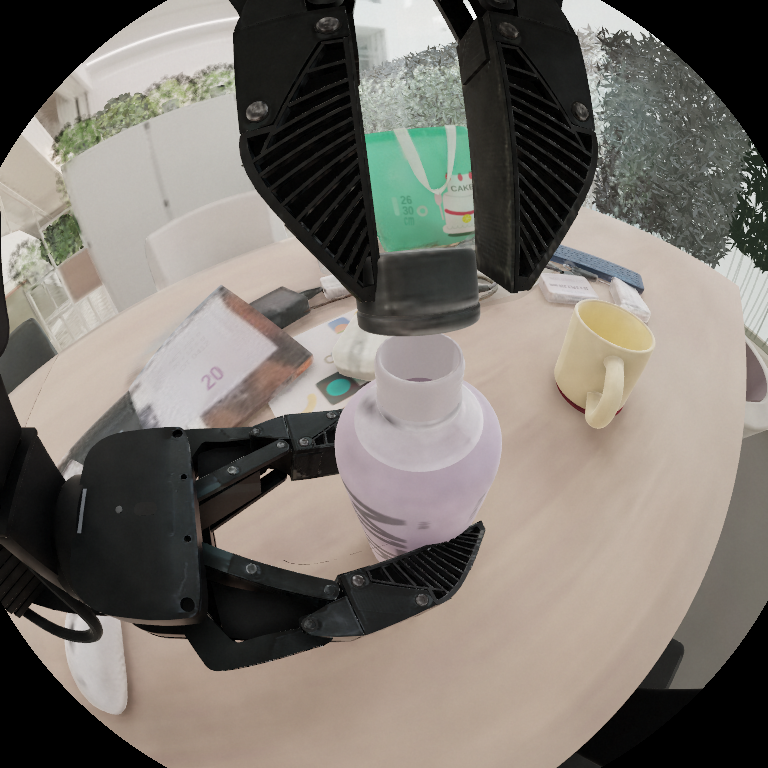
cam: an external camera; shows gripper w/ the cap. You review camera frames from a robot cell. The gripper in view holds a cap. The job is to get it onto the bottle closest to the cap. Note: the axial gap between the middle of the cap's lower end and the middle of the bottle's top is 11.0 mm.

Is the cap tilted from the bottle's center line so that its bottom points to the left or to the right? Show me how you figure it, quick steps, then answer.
Bottom at (419, 318)
10 mm back along its center line: (415, 279)
If it were straight, that would be at (418, 283)
The difference has a component of 3.0 px to the left
At about 4.2 px/mm, that's 3.0 / 4.2 = 0.7 mm
Its top leans asin(0.7 / 10) = 4° that way, so its bottom points to the right
So: right

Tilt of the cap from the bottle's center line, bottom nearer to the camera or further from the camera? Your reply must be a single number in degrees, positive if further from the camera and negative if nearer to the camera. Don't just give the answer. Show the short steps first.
If it were straight, the cap would be seen about 57° from end-on
It's seen about 76° from end-on
Its top leans 76 - 57 = 19° further from the camera, so its bottom points nearer to the camera
So: -19

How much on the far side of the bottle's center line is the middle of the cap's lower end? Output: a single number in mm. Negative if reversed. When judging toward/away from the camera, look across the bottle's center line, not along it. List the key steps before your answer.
Bottom at (419, 318), bottle at (419, 354)
Gap along the axis ≈ 11.0 mm
Pushed straight on, it lands at (419, 352)
Its miss has a component of 1.4 px further from the camera
Scale that way ≈ 2.31 px/mm
Offset = 1.4 / 2.31 = 0.6 mm
So: 0.6

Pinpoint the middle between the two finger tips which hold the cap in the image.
(416, 289)

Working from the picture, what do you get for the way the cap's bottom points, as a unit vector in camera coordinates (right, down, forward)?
[0.11, 0.89, 0.43]

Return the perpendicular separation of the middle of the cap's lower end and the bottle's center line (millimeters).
0.6 mm
